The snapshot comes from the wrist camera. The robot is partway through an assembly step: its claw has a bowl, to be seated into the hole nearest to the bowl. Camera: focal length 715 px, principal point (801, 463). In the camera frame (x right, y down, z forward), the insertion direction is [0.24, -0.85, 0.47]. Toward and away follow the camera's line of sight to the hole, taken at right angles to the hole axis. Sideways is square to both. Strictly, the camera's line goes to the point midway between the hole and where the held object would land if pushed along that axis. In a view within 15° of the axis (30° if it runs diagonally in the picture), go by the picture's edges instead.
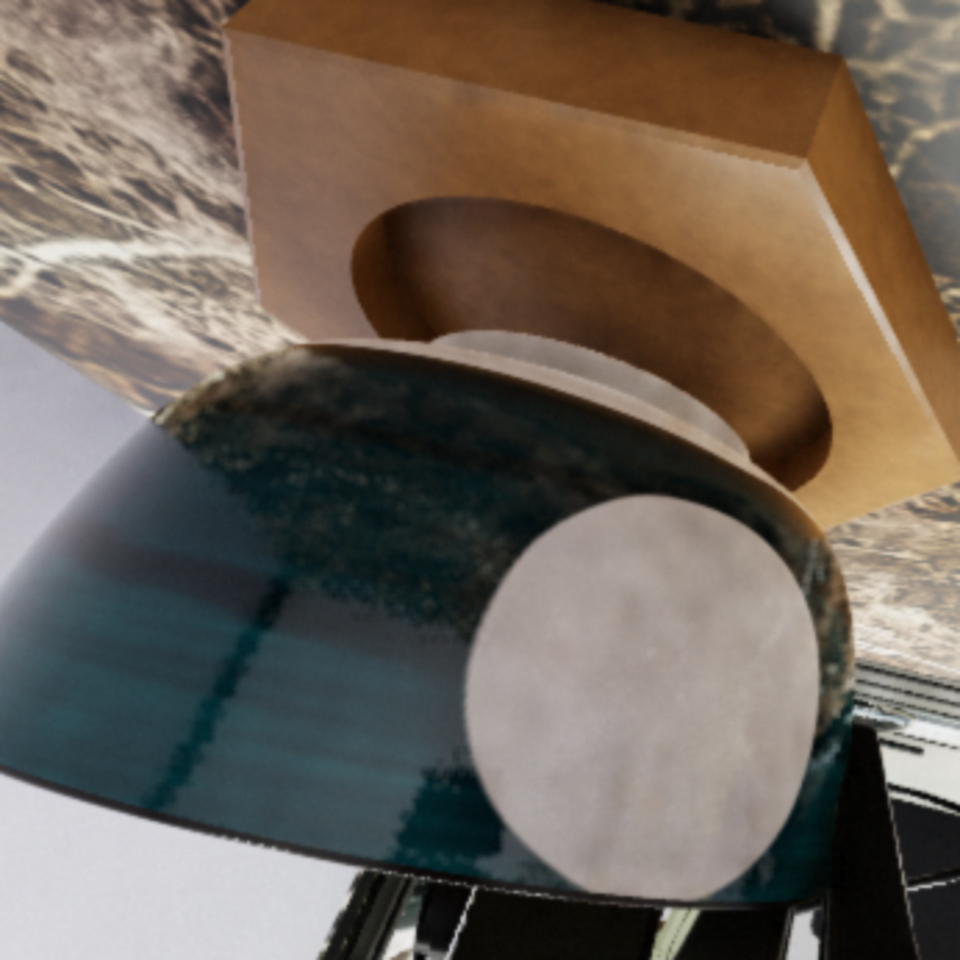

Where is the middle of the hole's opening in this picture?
(601, 391)
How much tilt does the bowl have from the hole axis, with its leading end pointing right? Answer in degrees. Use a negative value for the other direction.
-3
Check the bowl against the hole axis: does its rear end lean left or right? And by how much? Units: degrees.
Right, 3°
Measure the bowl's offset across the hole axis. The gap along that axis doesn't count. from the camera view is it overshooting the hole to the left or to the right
to the right
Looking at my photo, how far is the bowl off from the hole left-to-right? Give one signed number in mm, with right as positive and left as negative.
+1.1 mm
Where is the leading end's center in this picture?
(594, 422)
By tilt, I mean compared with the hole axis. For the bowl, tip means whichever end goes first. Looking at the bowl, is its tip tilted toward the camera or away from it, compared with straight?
toward
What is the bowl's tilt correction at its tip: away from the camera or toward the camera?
The tip needs 5° away from the camera.
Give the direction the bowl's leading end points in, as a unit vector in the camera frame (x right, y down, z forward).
[0.22, -0.90, 0.37]
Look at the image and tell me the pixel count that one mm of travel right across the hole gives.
5.9
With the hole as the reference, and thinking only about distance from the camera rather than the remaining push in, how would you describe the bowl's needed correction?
Closer to the camera
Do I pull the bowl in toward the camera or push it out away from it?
Pull it in toward the camera, 4.8 mm.
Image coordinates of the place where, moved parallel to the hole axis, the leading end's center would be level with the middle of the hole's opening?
(601, 404)
